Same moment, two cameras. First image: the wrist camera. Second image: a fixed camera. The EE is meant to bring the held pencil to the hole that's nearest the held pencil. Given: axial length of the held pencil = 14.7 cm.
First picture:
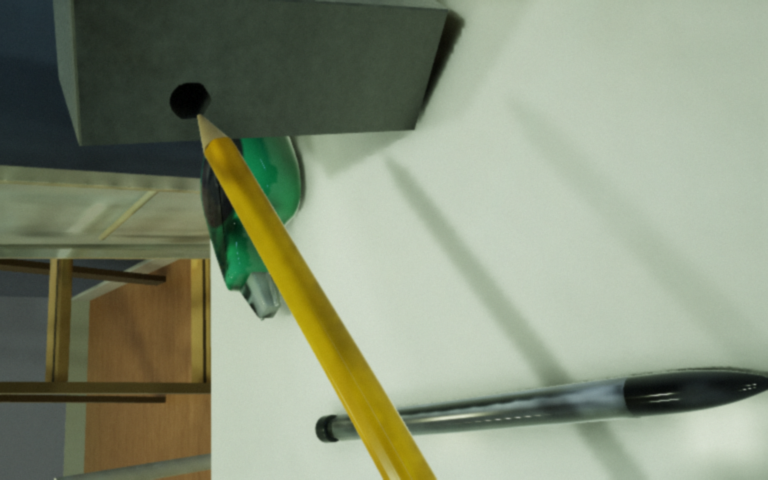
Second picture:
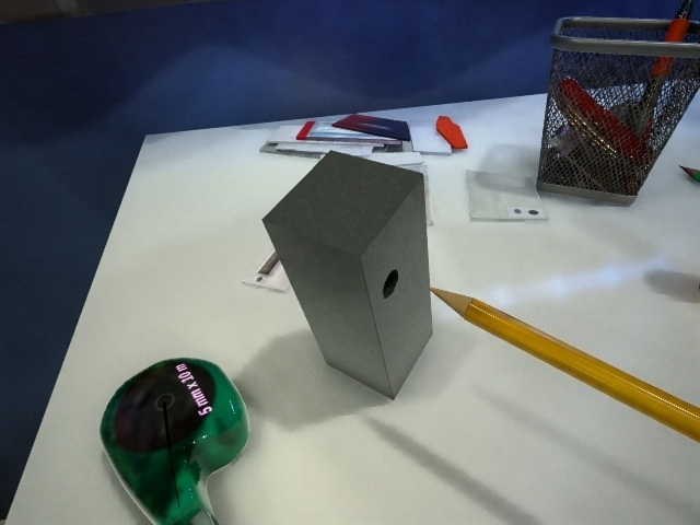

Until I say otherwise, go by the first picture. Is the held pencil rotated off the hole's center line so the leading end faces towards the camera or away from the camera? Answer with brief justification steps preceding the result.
If it were straight, the held pencil would be seen about 32° from end-on
It's seen about 38° from end-on
Its rear end leans 38 - 32 = 6° away from the camera, so its leading end points towards the camera
Answer: Towards
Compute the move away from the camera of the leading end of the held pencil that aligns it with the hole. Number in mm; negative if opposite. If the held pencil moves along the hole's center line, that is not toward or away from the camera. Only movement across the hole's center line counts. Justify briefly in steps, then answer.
The first picture: leading end at (199, 115), hole at (190, 101)
The second picture: leading end at (429, 288), hole at (390, 284)
Let g be the gap along the axis, d the offset away from the first picture's camera, and s the offset to the right in the first picture
s ≈ 0.1 mm
In the first picture it looks 3.6 mm out along the axis: 0.51 g + 0.86 d = 3.6
In the second picture it looks 11.8 mm out along the axis: 0.93 g - 0.02 d + 0.37 s = 11.8
Solving: g = 12.6 mm, d = -3.3 mm
Answer: 3.3
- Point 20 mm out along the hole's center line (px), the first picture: (213, 142)
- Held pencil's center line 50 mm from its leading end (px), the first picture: (284, 262)
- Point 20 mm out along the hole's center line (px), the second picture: (446, 306)
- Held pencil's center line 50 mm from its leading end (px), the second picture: (594, 372)
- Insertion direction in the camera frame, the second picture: [-0.82, -0.32, 0.47]
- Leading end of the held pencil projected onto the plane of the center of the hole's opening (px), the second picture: (394, 274)
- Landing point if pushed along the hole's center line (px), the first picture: (184, 90)
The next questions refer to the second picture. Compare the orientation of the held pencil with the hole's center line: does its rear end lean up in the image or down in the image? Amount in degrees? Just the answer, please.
Down, 6 degrees
